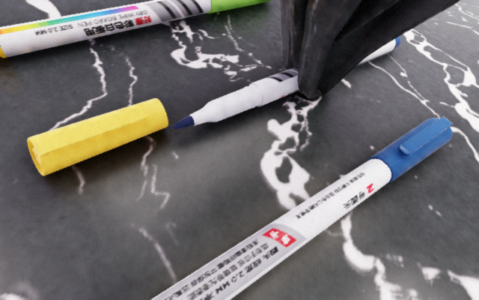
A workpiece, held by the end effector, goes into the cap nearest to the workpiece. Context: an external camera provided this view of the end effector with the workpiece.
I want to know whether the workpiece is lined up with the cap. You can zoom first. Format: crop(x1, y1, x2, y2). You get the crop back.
crop(120, 70, 250, 200)
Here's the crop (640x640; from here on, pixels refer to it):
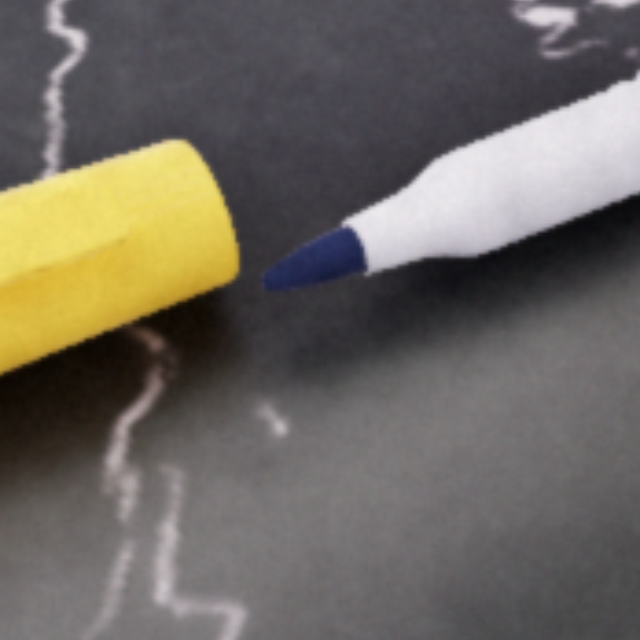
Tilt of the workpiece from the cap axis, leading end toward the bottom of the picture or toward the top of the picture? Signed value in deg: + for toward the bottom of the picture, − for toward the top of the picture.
0
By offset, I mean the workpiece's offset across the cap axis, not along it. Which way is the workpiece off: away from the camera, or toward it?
toward
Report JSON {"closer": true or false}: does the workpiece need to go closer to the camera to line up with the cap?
{"closer": false}
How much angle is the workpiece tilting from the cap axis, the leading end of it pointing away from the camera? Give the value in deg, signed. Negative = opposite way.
-1
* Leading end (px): x=261, y=284
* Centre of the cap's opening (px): x=204, y=210
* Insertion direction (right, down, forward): [-0.81, 0.38, -0.45]
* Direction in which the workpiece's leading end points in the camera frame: [-0.80, 0.39, -0.46]
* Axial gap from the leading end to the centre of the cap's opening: 0 mm
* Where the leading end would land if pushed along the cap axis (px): x=256, y=286
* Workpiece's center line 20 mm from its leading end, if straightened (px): x=498, y=193
